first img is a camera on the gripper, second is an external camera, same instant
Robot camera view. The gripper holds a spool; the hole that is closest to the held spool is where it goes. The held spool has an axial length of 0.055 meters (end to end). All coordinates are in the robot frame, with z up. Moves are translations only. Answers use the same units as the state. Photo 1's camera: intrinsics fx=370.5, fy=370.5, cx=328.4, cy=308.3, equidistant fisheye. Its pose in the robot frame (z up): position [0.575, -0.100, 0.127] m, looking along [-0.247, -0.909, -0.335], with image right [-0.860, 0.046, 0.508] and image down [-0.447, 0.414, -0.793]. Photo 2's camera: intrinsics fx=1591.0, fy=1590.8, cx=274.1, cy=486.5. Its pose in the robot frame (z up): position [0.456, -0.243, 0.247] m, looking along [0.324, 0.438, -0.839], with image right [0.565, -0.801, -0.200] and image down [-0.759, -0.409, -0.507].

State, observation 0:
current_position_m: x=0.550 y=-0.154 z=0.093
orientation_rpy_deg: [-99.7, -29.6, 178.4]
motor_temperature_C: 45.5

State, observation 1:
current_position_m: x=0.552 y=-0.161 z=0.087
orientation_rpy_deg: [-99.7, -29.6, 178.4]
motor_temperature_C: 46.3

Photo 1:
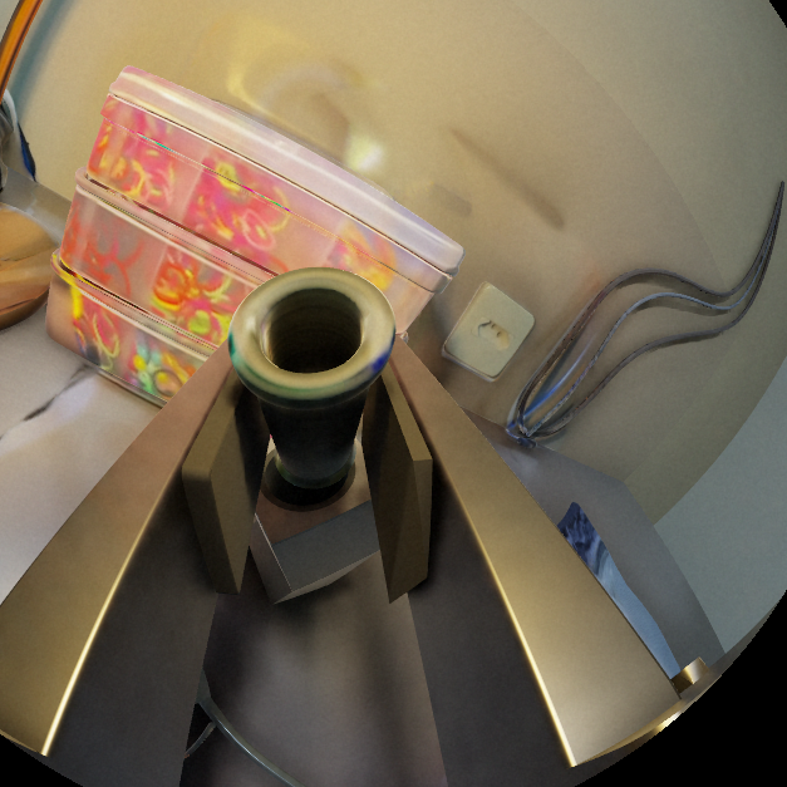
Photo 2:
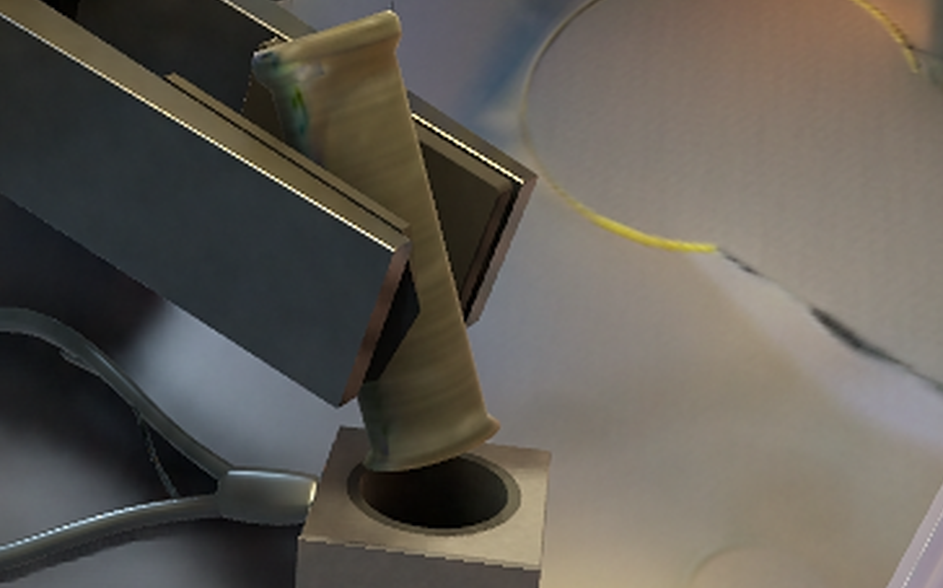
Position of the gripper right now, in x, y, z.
x=0.552 y=-0.161 z=0.087
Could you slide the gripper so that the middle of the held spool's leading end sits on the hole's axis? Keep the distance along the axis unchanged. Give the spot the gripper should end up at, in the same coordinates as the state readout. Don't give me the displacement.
x=0.554 y=-0.160 z=0.085
